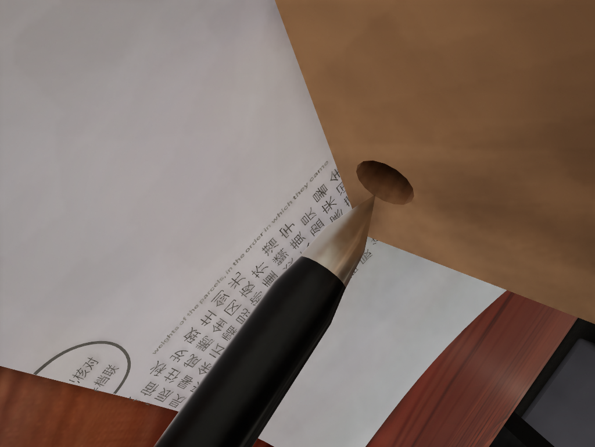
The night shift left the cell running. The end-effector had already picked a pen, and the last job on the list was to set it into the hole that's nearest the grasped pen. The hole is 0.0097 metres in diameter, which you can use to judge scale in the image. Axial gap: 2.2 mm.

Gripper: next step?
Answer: It's lined up and straight, so push it straight in.
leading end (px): (375, 194)
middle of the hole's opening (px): (384, 183)
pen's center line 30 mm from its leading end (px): (258, 366)
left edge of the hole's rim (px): (356, 166)
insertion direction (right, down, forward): [0.55, -0.76, 0.33]
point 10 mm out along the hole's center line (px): (350, 233)
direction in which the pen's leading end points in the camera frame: [0.57, -0.77, 0.30]
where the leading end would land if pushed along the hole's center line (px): (382, 183)
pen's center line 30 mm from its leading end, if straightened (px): (260, 368)
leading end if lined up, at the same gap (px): (377, 194)
